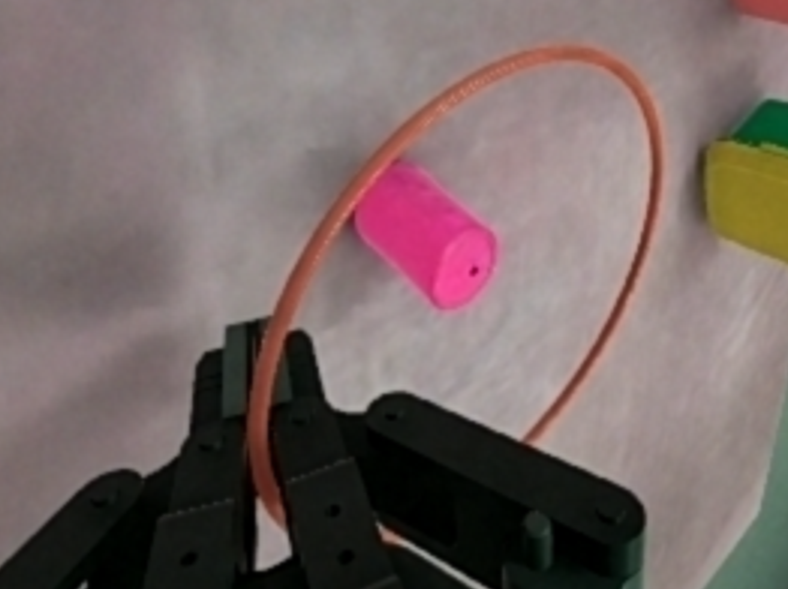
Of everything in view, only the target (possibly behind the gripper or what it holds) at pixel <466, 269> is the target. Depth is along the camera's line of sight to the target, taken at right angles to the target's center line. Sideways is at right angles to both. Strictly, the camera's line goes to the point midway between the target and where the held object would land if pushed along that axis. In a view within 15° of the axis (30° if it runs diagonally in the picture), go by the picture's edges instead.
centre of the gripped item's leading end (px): [499, 294]
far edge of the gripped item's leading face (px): [587, 361]
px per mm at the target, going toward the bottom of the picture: 3.4
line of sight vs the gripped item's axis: 58.6 degrees

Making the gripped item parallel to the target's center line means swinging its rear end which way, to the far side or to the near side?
near side

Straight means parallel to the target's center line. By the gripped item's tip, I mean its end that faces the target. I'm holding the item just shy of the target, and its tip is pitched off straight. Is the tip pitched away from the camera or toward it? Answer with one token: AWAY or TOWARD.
TOWARD

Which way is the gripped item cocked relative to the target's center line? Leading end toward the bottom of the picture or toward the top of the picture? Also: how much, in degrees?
1.0 degrees up

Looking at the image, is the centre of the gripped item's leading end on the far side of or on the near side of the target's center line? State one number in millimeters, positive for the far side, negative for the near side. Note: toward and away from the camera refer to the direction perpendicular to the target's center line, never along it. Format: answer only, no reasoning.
-8.1

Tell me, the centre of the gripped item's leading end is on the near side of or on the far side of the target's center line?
near side
